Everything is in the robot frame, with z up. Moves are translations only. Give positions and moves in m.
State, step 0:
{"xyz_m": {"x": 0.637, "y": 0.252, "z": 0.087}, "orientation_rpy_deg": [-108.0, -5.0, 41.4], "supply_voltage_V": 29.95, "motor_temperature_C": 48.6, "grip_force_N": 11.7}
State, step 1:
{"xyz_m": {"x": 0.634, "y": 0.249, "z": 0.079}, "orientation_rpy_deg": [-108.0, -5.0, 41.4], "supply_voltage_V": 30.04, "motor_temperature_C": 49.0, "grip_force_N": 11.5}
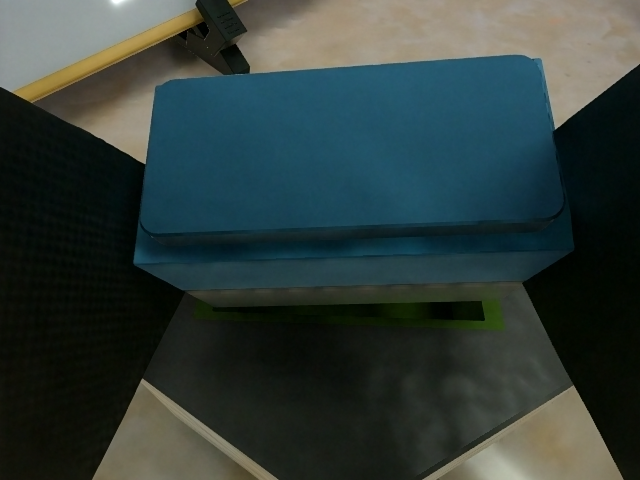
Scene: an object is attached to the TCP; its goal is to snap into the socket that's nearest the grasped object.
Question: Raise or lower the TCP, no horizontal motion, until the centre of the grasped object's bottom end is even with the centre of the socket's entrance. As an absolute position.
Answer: {"x": 0.634, "y": 0.249, "z": 0.067}
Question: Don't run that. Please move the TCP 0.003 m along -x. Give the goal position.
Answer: {"x": 0.631, "y": 0.249, "z": 0.079}
